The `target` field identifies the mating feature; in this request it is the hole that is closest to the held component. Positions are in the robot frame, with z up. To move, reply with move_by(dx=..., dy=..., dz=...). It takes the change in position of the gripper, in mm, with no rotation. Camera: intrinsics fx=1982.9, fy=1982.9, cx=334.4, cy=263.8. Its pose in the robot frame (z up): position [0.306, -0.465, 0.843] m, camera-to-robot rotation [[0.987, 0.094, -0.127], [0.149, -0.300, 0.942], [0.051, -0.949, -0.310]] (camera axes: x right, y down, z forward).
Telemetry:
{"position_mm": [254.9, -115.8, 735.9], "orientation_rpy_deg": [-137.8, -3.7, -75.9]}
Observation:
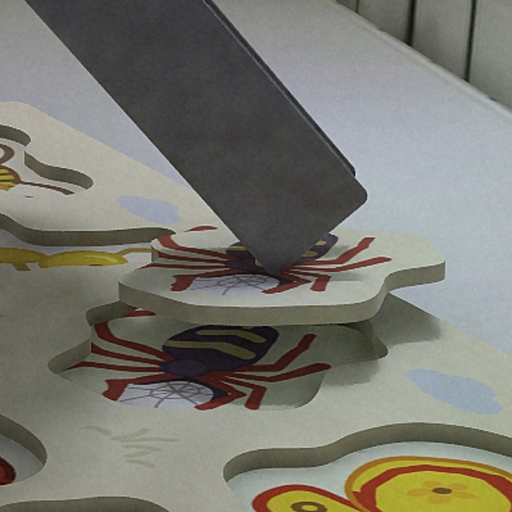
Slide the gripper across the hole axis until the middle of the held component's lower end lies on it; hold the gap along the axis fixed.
move_by(dx=-8.2, dy=-15.2, dz=0.0)
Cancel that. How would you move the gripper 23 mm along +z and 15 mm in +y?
move_by(dx=0.0, dy=15.0, dz=23.0)
